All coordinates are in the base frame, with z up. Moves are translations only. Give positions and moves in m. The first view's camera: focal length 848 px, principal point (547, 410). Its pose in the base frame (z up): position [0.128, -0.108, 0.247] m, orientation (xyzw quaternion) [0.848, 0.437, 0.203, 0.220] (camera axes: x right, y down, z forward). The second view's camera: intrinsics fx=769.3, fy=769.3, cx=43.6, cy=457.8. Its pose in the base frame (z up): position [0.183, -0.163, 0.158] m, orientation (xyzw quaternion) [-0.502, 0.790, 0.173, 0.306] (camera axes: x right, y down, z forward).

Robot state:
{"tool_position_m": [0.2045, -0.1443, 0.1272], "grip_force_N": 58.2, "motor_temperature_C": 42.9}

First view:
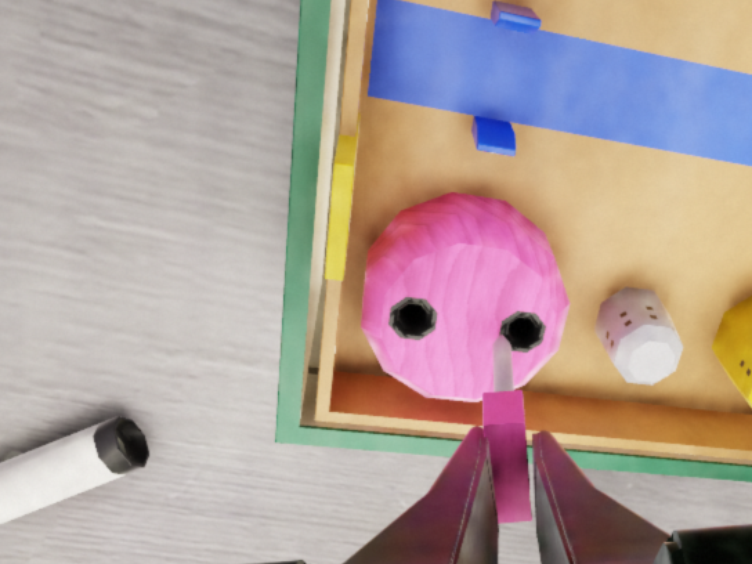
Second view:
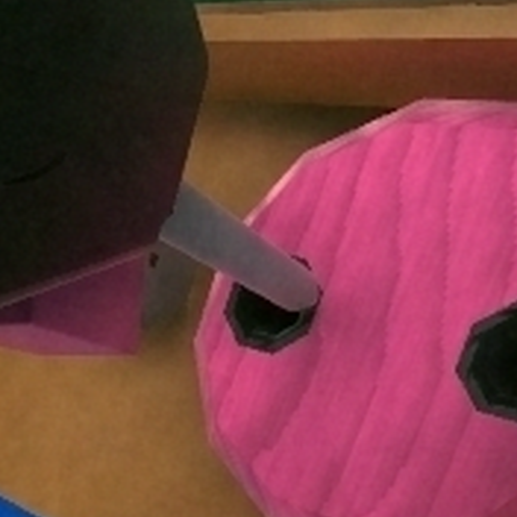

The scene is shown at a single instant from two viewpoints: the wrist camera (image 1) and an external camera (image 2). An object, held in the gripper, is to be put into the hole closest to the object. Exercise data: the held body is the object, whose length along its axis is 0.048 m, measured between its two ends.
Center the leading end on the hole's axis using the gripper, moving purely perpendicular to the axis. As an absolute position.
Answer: [0.2071, -0.1402, 0.1272]
